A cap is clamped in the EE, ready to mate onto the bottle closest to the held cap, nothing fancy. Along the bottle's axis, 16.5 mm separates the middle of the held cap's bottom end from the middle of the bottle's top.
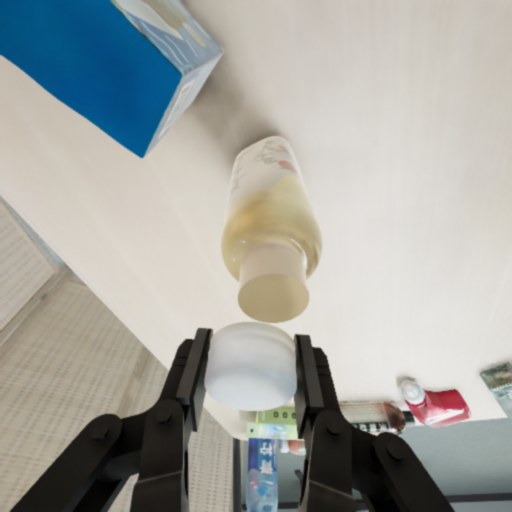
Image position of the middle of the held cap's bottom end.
(252,348)
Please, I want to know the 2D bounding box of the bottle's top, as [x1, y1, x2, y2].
[237, 273, 309, 323]
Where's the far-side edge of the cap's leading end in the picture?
(253,370)
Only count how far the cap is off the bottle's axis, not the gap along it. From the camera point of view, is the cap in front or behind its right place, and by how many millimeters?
Behind, 15.7 mm
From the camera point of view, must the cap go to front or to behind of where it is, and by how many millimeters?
To front, 15.7 mm
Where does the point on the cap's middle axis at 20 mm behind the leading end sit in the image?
(250,390)
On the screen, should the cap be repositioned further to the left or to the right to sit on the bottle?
It should be repositioned further to the right.
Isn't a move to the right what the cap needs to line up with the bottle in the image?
Yes
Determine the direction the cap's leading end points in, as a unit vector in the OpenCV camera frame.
[0.03, -0.62, 0.78]
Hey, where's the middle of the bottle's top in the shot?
(273,300)
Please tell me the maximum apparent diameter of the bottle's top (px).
72 px
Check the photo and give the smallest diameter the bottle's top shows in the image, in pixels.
49 px
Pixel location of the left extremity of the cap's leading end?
(209,347)
